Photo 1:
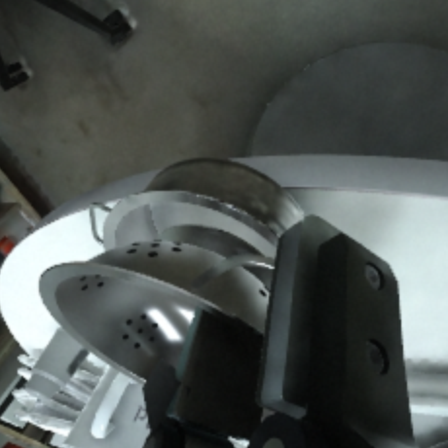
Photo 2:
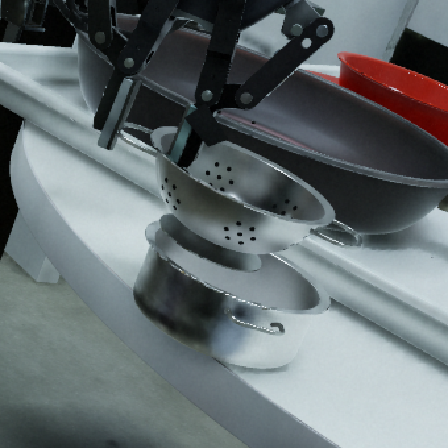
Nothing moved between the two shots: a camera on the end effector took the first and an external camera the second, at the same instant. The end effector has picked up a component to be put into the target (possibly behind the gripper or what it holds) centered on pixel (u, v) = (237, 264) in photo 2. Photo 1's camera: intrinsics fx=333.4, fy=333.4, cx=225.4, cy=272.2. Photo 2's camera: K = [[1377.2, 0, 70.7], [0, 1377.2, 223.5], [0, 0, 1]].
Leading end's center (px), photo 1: (216, 275)
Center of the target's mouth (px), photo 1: (201, 283)
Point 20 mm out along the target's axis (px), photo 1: (184, 318)
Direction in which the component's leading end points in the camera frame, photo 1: [0.35, -0.75, 0.56]
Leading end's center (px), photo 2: (209, 243)
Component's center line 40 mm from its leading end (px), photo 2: (243, 174)
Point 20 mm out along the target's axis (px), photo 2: (252, 229)
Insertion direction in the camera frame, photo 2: [-0.34, 0.89, 0.31]
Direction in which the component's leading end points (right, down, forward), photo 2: [-0.38, 0.86, 0.33]
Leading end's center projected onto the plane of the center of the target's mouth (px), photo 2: (206, 251)
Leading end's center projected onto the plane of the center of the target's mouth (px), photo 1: (220, 267)
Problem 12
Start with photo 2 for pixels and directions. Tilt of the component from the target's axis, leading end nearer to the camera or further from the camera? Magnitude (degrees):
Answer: Further, 0.4°
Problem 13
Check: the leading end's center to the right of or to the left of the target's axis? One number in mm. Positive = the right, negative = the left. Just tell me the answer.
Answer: -17
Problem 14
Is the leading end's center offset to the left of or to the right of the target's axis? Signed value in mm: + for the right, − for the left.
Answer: -17
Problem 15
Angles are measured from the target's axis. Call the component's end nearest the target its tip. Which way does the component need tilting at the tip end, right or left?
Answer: Right
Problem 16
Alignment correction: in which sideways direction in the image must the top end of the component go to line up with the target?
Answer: Left
